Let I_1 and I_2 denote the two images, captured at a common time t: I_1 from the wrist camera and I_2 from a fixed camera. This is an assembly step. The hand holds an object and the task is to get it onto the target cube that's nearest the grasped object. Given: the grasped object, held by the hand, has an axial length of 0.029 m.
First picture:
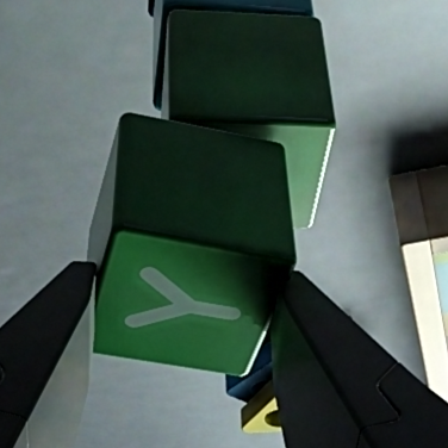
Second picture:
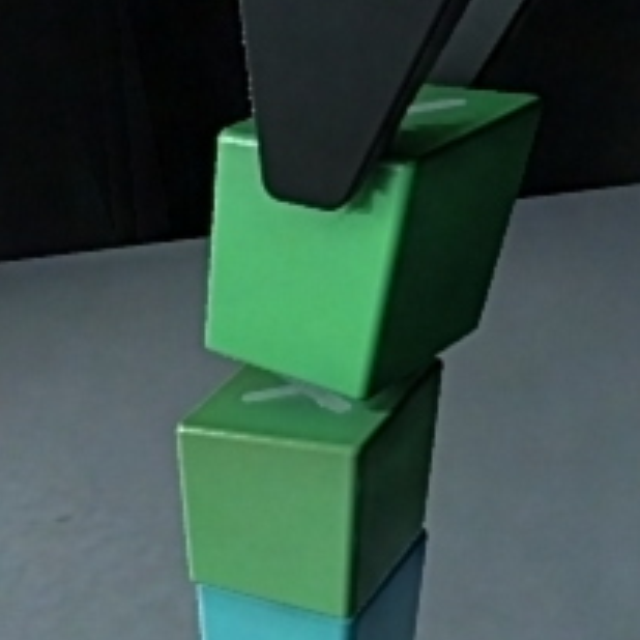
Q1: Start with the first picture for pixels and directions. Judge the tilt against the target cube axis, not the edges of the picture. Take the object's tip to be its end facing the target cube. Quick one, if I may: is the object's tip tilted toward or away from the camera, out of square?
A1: Away
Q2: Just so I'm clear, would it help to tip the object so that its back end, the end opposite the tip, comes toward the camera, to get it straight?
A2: No
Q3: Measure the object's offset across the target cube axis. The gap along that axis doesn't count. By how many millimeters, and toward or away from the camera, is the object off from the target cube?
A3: 1 mm toward the camera.
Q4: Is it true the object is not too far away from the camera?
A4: Yes
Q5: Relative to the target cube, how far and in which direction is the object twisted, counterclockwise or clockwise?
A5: It's twisted 10.4° clockwise.
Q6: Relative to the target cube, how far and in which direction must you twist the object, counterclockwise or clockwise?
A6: Twist it 10.4° counterclockwise.
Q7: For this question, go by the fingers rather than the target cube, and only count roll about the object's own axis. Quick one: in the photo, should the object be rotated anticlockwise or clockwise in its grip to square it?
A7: It should be rotated anticlockwise in its grip.
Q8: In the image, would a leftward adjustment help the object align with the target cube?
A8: No
